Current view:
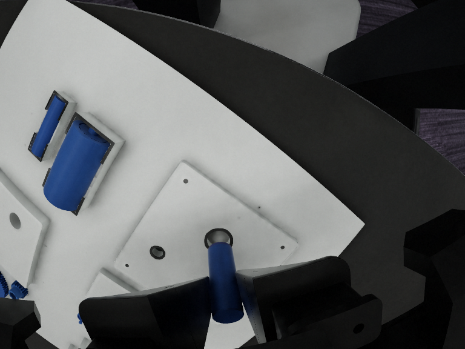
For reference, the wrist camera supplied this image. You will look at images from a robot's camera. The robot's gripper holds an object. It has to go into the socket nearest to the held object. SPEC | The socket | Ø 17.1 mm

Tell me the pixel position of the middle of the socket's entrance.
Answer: [218, 241]
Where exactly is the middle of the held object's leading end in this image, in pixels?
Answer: [220, 250]
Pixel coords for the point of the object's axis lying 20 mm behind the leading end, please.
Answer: [222, 273]
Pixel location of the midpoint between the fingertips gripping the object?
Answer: [226, 279]
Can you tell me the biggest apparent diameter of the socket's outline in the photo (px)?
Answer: 23
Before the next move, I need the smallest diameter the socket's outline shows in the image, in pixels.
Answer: 20
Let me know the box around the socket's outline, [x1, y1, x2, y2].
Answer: [207, 230, 230, 250]
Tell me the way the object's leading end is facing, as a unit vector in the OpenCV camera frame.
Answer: [-0.12, -0.45, 0.89]
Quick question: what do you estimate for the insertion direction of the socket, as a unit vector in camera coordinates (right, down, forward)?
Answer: [-0.07, -0.22, 0.97]
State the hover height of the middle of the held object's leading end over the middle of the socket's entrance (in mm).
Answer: 24.1
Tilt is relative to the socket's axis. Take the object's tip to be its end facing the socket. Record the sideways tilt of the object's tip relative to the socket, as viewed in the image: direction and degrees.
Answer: Left, 3°
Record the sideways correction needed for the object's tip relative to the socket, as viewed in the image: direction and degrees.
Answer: Right, 3°
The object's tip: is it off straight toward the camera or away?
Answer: Toward, by 14°.
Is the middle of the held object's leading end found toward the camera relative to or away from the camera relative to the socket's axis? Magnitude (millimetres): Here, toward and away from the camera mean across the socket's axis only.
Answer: 6.1 mm toward
